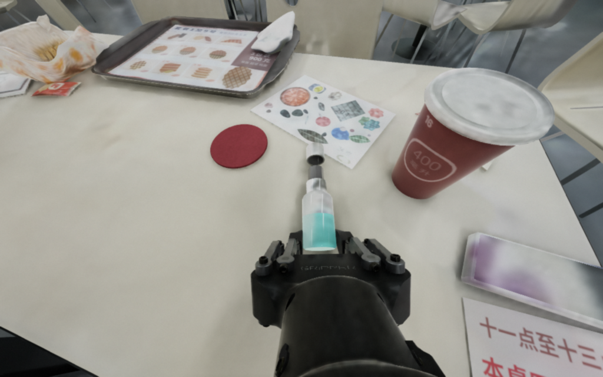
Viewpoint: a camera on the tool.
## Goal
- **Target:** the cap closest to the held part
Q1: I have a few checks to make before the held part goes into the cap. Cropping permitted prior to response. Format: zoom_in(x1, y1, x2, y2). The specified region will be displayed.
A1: zoom_in(260, 110, 370, 220)
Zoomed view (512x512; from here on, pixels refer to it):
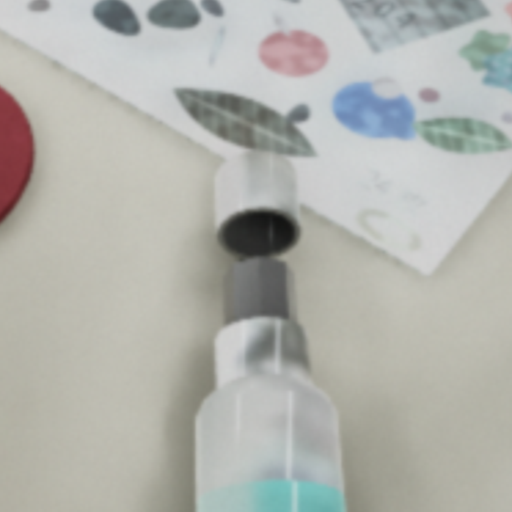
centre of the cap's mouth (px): [258, 234]
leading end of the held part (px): [258, 275]
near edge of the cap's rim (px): [257, 211]
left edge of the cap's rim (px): [222, 237]
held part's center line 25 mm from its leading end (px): [262, 356]
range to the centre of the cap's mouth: 26.3 cm
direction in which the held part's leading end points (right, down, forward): [-0.01, -0.91, 0.42]
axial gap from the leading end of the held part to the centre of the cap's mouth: 19.4 mm
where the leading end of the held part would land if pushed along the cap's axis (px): [255, 220]
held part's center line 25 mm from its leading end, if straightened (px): [262, 353]
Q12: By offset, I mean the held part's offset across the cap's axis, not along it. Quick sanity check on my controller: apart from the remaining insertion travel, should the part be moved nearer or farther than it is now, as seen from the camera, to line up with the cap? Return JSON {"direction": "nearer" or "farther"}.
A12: {"direction": "farther"}
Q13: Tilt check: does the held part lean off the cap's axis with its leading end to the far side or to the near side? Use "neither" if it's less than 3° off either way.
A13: near side
